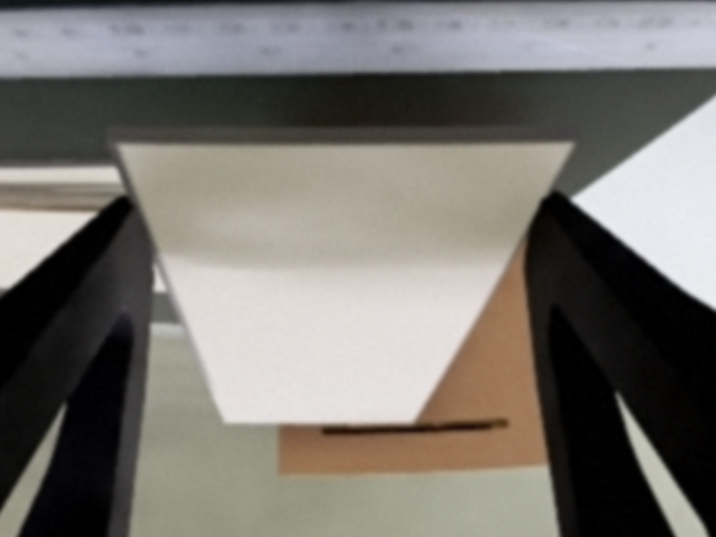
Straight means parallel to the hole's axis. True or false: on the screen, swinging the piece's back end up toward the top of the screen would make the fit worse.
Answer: True
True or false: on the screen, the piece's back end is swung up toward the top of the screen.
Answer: True
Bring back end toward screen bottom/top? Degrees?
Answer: Toward screen bottom, 7°
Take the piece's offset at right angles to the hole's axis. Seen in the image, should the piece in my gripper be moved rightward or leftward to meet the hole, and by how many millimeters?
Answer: Rightward, 26.7 mm
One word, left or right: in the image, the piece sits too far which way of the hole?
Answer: left
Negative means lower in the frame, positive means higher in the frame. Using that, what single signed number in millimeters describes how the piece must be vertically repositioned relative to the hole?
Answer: -1.7 mm
